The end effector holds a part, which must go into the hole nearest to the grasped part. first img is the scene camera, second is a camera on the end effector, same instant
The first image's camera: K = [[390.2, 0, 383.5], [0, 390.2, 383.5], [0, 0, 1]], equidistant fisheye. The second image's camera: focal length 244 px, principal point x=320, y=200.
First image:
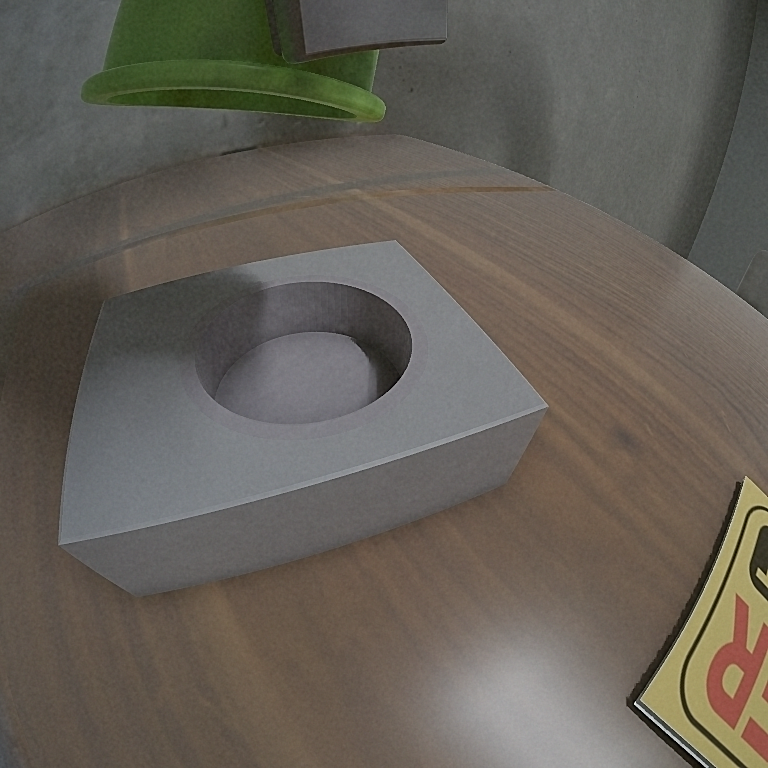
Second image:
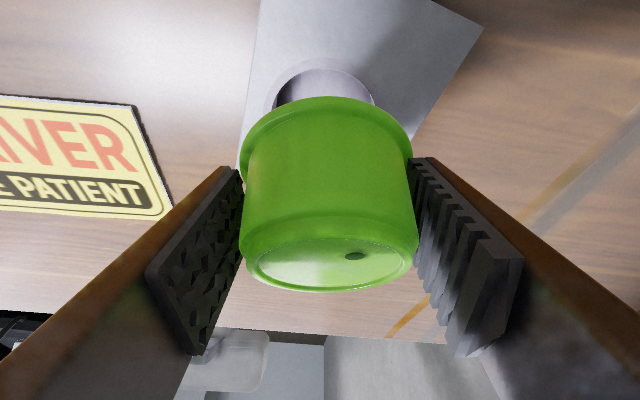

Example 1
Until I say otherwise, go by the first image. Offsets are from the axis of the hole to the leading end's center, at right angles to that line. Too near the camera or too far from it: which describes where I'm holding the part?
Too near the camera.

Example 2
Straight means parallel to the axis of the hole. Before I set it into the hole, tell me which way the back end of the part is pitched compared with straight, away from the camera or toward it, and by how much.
Away from the camera by 8°

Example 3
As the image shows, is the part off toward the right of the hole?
No

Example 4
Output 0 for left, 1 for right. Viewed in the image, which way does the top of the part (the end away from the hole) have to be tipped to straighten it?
0
